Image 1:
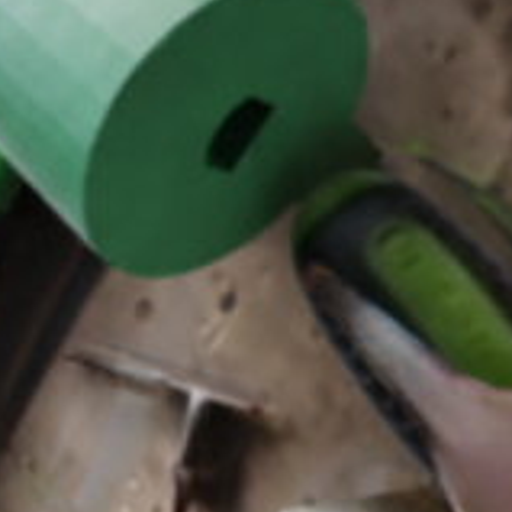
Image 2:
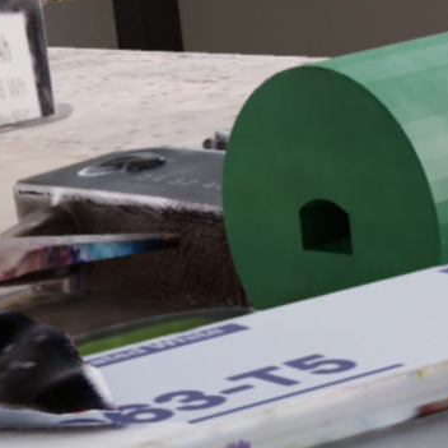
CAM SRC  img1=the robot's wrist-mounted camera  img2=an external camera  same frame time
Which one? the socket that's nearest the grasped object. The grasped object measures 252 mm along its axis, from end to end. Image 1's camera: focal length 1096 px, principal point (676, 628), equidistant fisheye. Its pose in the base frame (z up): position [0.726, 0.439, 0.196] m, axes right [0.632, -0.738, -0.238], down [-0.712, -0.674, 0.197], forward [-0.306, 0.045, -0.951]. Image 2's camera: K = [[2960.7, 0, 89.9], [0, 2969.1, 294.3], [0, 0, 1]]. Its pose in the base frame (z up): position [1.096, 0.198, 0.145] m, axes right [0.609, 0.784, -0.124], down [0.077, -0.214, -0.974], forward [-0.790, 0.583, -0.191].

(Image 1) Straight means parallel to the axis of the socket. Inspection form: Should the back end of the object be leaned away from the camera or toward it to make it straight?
The back end should be leaned 8° away from the camera.

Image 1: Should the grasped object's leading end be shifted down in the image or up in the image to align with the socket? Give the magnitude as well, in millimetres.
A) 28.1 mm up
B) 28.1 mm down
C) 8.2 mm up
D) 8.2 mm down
C
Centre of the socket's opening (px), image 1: (235, 134)
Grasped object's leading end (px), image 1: (308, 268)
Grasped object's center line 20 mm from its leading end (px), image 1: (385, 344)
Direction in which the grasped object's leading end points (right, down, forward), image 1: [-0.70, -0.69, 0.18]
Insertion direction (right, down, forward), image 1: [-0.74, -0.67, 0.04]
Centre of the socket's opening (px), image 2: (324, 225)
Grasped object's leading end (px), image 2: (176, 239)
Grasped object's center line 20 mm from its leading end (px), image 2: (88, 247)
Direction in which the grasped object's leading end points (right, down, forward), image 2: [0.79, -0.08, 0.61]
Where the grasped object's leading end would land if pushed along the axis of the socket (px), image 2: (295, 208)
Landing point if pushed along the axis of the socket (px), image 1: (200, 170)
